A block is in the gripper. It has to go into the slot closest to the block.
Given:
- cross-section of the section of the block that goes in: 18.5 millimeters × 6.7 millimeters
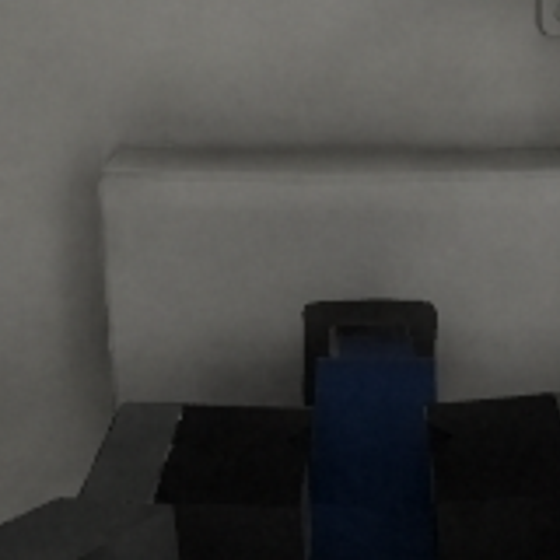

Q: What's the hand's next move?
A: Tilt the block's back end 6 deg to the far side, pivoting on its leading end. Then slide it straight in.
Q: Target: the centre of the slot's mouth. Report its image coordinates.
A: (370,411)
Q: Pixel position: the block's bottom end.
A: (374,423)
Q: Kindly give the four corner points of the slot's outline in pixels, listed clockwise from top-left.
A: (329,324), (409,323), (409,490), (333,491)
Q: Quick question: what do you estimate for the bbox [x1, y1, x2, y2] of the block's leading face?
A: [337, 334, 412, 505]
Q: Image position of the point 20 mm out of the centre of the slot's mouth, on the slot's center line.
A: (369,525)
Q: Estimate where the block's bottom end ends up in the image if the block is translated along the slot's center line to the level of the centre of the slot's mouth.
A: (374,408)
